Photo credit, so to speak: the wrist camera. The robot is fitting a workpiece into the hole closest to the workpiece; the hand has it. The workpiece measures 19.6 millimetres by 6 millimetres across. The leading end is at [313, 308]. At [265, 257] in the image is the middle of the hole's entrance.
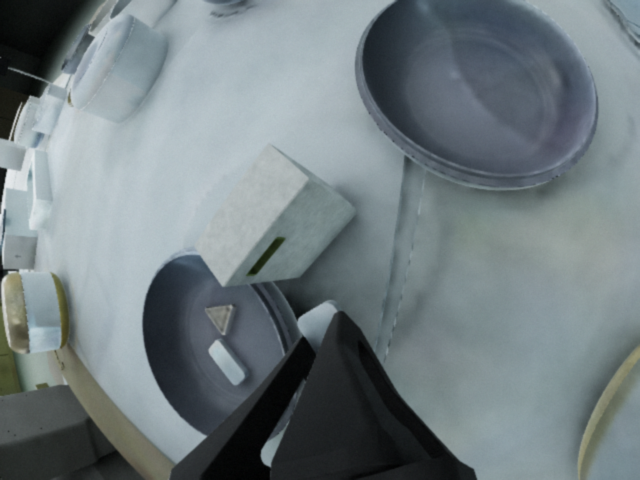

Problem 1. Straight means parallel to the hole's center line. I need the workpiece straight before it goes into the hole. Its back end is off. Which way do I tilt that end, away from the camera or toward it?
Toward the camera.
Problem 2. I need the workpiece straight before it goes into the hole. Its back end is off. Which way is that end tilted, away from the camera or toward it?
Away from the camera.
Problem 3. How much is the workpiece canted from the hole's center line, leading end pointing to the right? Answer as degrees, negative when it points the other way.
11
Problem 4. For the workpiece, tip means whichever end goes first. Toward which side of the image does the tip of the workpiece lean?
Right
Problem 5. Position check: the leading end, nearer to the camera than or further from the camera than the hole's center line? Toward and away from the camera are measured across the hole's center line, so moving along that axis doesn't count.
Further
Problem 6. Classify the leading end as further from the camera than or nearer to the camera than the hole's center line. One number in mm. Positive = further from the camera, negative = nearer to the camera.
5
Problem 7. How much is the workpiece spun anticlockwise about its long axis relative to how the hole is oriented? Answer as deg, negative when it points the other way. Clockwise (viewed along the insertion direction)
1
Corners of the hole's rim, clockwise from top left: [275, 238], [284, 239], [256, 273], [246, 274]
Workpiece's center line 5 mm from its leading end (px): [319, 318]
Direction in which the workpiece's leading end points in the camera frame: [-0.53, -0.83, 0.16]
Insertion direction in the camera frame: [-0.67, -0.67, 0.31]
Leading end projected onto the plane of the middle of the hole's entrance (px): [269, 259]
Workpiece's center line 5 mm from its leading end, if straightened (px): [321, 317]
